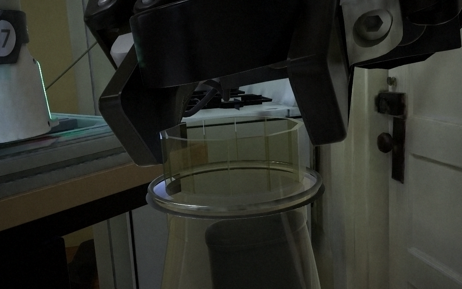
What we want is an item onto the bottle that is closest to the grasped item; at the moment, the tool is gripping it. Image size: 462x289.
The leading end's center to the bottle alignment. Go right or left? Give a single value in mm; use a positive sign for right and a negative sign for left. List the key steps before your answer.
Leading end at (228, 67), bottle at (231, 126)
Gap along the axis ≈ 14.2 mm
Pushed straight on, it lands at (232, 126)
Its miss has a component of 1.3 px right
Scale that way ≈ 4.15 px/mm
Offset = 1.3 / 4.15 = 0.3 mm
Answer: -0.3

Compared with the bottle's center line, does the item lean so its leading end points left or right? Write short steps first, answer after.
Leading end at (228, 67)
10 mm back along its center line: (218, 24)
If it were straight, that would be at (226, 23)
The difference has a component of 7.5 px left
At about 4.33 px/mm, that's 7.5 / 4.33 = 1.7 mm
Its upper end leans asin(1.7 / 10) = 10° that way, so its leading end points right
Answer: right

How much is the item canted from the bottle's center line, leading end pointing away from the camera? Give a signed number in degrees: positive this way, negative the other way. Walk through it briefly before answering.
If it were straight, the item would be seen about 88° from end-on
It's seen about 85° from end-on
Its upper end leans 88 - 85 = 3° closer to the camera, so its leading end points farther from the camera
Answer: 3
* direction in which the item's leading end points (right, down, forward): [0.23, 0.94, 0.24]
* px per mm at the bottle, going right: 4.1
